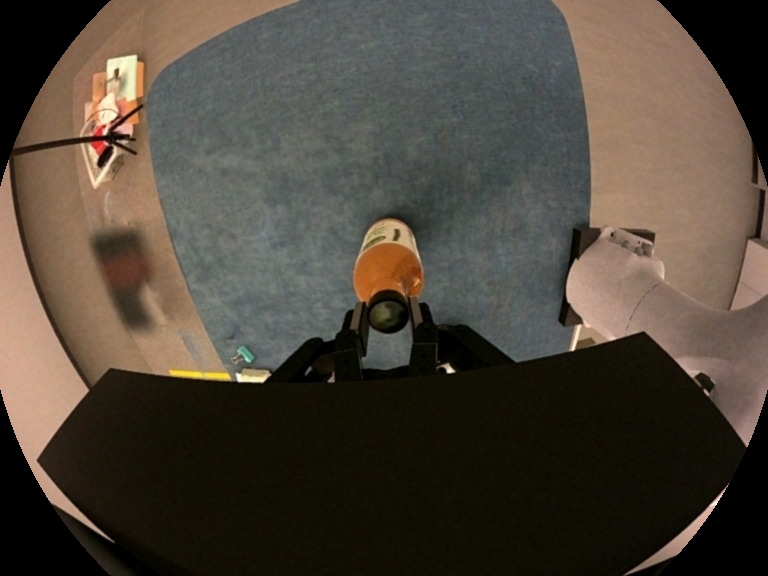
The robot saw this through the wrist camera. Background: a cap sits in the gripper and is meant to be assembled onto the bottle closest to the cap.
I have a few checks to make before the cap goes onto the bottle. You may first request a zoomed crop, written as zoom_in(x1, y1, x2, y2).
zoom_in(340, 250, 440, 350)
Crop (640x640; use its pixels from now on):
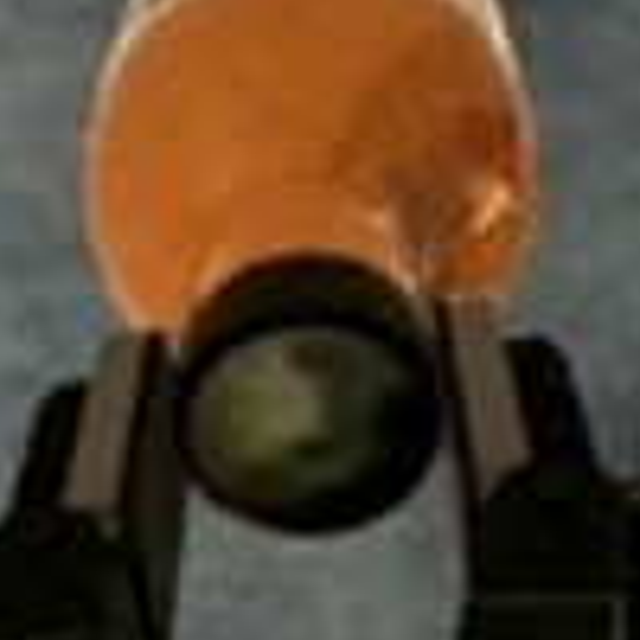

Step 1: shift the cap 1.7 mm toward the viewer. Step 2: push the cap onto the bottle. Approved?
No. That move goes the wrong way. Shift the cap 1.7 mm away from the viewer. Then slide it straight on.

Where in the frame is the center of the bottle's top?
(304, 344)

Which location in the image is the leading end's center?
(306, 364)

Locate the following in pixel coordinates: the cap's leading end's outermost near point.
(311, 246)

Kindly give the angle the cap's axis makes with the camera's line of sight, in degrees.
30°

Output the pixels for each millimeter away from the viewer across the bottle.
7.4

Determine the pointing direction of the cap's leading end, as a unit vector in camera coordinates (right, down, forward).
[0.03, -0.43, 0.90]

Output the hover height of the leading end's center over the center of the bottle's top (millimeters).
8.1 mm

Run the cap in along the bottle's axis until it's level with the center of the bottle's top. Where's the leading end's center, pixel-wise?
(307, 332)
